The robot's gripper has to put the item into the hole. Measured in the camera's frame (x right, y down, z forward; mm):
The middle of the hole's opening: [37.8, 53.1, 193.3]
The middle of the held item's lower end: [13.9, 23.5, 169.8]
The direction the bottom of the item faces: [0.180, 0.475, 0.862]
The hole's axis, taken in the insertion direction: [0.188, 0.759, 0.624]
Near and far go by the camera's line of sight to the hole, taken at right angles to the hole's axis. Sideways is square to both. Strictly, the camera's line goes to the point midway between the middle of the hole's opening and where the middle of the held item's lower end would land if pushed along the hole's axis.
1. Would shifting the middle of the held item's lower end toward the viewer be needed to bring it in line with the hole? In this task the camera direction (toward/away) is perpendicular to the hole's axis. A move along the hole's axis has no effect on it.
Yes
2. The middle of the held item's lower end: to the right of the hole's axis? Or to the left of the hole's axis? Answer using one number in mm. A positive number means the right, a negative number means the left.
-16.3
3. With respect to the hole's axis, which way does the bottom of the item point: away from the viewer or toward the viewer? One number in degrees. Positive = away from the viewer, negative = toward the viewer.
21
